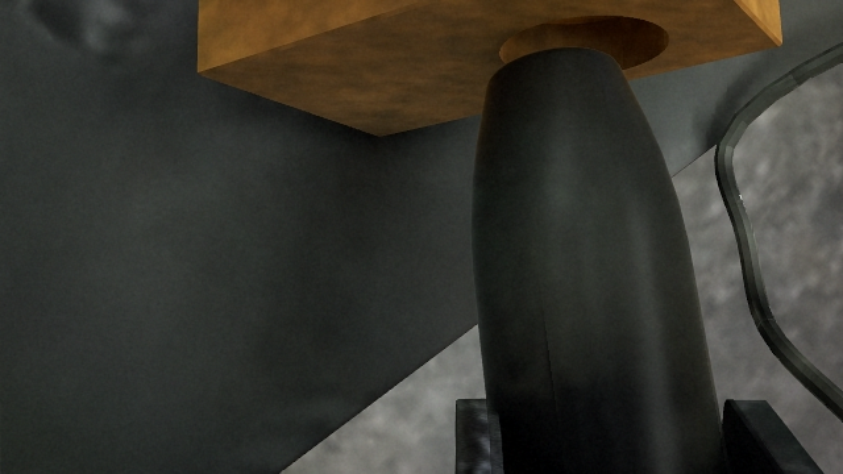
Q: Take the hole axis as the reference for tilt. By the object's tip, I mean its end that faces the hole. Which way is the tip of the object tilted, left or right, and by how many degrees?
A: Left, 5 degrees
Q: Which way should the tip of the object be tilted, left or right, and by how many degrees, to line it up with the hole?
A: Right, 5 degrees
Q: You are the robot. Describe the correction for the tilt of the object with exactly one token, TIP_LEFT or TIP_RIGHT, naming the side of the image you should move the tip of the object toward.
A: TIP_RIGHT
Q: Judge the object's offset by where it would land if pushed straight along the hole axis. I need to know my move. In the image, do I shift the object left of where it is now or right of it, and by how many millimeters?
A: Right of it, 6.2 mm
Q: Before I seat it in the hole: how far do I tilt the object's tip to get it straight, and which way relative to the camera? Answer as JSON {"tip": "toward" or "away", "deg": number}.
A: {"tip": "toward", "deg": 4}
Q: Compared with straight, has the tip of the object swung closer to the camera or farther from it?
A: farther
